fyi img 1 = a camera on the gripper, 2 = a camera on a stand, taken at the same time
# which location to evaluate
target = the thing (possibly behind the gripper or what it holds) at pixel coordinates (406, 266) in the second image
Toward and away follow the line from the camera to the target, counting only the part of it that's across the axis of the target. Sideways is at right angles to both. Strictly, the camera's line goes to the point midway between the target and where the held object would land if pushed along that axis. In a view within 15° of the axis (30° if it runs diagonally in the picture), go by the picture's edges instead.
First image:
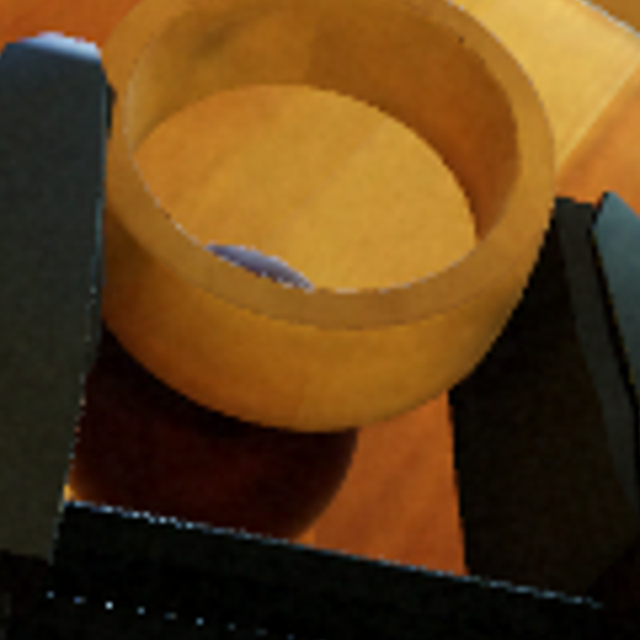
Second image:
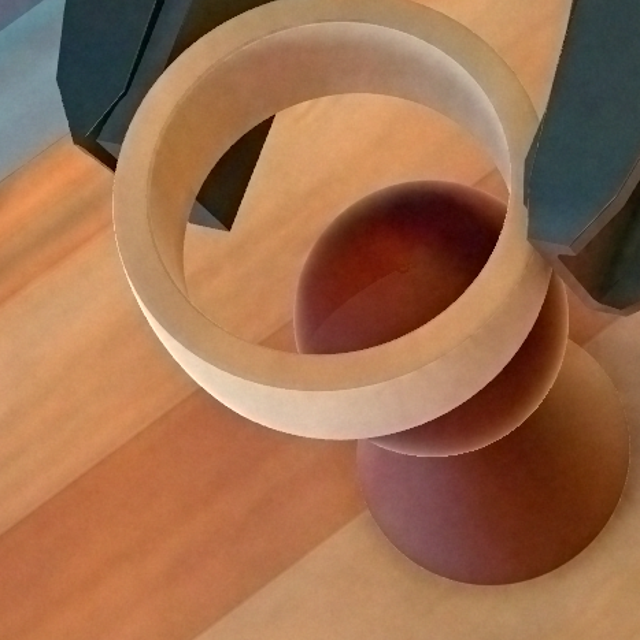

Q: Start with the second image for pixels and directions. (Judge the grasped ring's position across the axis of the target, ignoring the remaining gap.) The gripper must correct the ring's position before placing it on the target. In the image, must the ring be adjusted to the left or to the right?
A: To the right
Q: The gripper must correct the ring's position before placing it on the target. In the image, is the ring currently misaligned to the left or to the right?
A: To the left
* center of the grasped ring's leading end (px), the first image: (297, 226)
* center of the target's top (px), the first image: (239, 309)
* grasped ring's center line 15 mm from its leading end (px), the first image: (324, 121)
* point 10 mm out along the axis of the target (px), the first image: (260, 245)
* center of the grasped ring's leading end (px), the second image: (349, 244)
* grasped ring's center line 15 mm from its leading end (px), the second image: (328, 182)
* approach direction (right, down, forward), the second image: [0.17, 0.37, 0.91]
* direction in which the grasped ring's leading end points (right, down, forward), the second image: [0.11, 0.39, 0.92]
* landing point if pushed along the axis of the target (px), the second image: (368, 280)
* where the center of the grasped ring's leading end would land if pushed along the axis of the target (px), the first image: (275, 291)
